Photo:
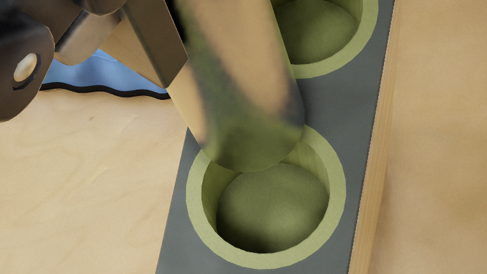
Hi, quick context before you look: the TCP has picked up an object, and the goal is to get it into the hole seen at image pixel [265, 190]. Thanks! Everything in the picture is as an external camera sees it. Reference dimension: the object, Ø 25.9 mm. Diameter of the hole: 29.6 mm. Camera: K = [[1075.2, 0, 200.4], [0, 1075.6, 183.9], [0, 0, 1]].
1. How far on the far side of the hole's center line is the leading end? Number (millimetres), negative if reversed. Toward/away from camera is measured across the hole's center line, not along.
16

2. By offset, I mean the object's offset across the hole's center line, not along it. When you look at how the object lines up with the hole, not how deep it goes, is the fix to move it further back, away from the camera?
No

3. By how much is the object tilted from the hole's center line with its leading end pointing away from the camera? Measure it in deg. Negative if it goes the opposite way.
-3.7

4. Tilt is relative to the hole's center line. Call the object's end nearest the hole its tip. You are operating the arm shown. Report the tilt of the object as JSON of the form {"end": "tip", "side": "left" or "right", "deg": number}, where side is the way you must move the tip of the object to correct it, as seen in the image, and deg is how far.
{"end": "tip", "side": "left", "deg": 2.9}

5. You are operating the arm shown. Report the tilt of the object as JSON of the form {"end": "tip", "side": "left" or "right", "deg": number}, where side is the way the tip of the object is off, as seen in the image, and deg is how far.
{"end": "tip", "side": "right", "deg": 2.9}

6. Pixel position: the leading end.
[250, 122]

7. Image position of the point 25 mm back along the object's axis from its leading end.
[229, 76]

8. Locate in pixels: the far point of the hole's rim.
[246, 133]

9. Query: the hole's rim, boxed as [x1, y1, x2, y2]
[201, 130, 329, 253]

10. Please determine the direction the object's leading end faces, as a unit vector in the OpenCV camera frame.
[0.22, 0.34, 0.92]

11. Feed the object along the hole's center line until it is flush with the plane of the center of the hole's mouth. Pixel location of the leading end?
[251, 124]
